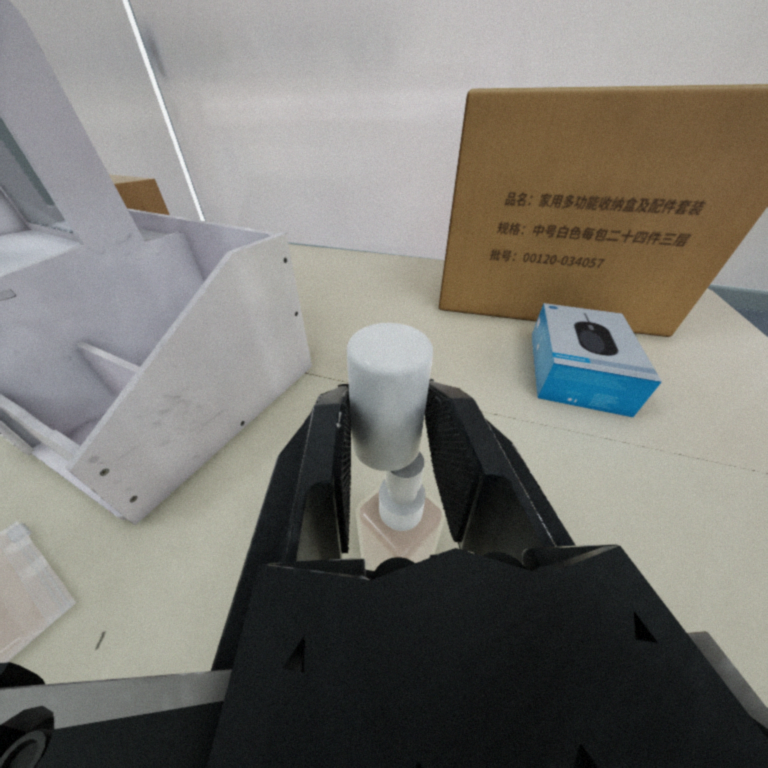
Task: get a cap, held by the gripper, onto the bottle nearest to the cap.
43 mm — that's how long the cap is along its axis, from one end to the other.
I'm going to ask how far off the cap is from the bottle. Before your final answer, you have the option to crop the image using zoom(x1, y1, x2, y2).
zoom(290, 310, 500, 520)
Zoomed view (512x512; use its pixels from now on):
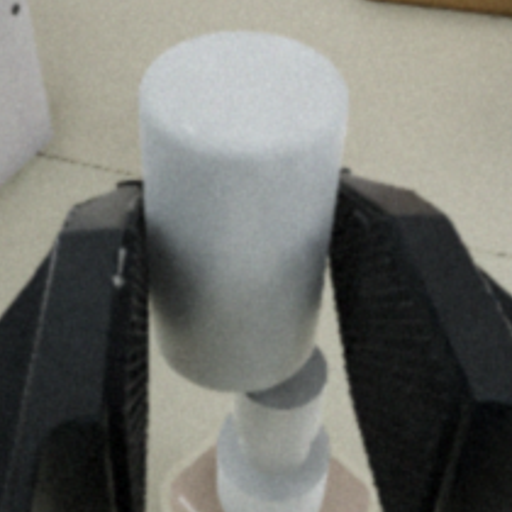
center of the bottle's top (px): (280, 364)
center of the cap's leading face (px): (234, 323)
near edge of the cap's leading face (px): (228, 395)
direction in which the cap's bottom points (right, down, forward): [-0.02, 0.75, 0.66]
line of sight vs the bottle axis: 35.1°
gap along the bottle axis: 7.5 mm
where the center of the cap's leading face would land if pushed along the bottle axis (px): (234, 353)

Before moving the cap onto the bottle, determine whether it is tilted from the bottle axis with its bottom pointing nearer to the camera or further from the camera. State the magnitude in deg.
further, 0.2°

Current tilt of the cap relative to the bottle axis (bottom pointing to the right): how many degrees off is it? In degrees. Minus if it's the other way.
-0.9

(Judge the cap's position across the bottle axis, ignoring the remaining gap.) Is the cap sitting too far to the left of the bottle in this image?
Yes

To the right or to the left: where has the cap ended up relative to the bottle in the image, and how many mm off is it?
To the left, 7.2 mm
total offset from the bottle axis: 7.3 mm
